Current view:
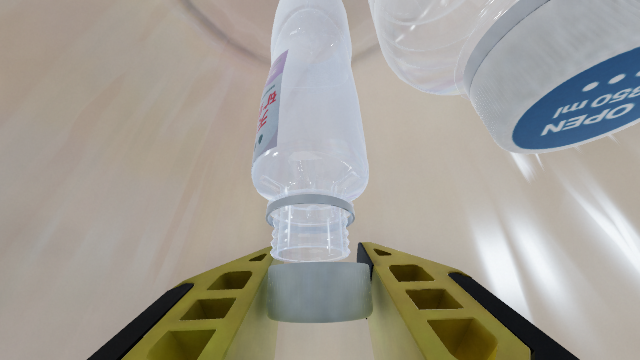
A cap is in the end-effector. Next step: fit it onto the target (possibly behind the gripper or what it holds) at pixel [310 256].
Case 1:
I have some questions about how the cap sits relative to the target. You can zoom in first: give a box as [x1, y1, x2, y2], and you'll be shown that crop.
[230, 170, 420, 360]
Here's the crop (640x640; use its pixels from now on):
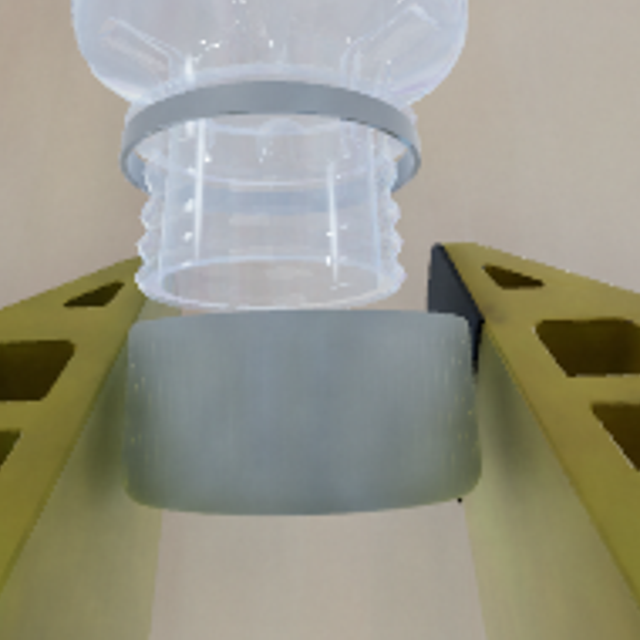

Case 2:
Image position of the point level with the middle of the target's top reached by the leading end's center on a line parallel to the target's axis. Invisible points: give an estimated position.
(298, 291)

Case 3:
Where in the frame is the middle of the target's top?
(270, 290)

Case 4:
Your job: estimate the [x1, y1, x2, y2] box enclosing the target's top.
[133, 257, 405, 314]

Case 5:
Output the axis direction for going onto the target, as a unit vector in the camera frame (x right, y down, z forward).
[-0.02, -0.86, 0.51]

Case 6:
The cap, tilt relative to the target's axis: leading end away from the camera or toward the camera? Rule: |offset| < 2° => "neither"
toward

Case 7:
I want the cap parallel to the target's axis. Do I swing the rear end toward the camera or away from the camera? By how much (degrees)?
toward, 4°

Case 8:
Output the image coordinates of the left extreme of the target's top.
(134, 292)

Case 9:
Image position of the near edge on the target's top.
(267, 257)

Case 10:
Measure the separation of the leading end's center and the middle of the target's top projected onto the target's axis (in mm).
3.5 mm

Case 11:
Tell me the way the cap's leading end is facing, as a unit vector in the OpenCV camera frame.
[-0.02, -0.89, 0.45]

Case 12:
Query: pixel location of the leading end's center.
(299, 326)
